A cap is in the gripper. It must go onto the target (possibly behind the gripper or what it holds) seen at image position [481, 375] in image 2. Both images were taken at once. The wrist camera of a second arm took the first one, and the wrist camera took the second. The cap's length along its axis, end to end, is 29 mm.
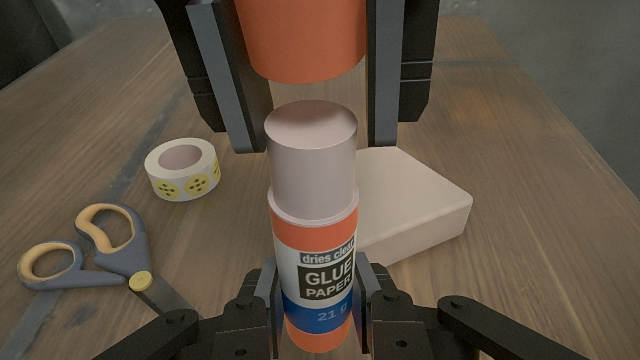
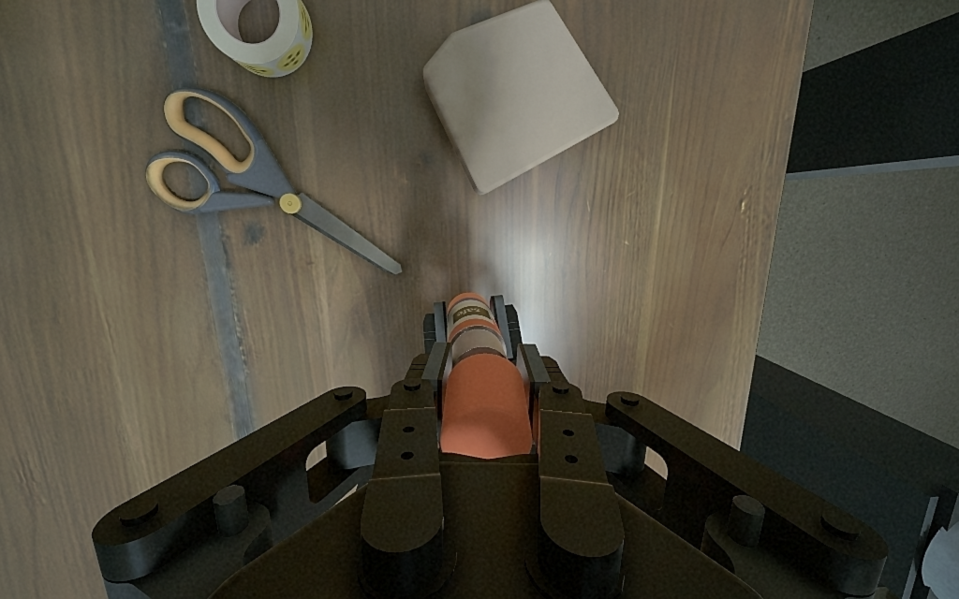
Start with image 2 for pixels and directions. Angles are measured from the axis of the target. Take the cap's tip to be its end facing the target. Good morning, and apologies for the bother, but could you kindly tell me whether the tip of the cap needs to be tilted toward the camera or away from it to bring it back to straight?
Away
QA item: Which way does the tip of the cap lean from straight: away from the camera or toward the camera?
The tip leans 8° toward the camera.
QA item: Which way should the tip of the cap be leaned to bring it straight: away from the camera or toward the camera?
The tip should be leaned 8° away from the camera.
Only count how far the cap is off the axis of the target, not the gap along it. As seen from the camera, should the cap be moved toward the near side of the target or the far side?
far
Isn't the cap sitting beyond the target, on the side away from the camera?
No
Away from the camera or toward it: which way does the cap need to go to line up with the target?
away
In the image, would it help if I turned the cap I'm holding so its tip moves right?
No
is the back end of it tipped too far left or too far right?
left
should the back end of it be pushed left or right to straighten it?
right
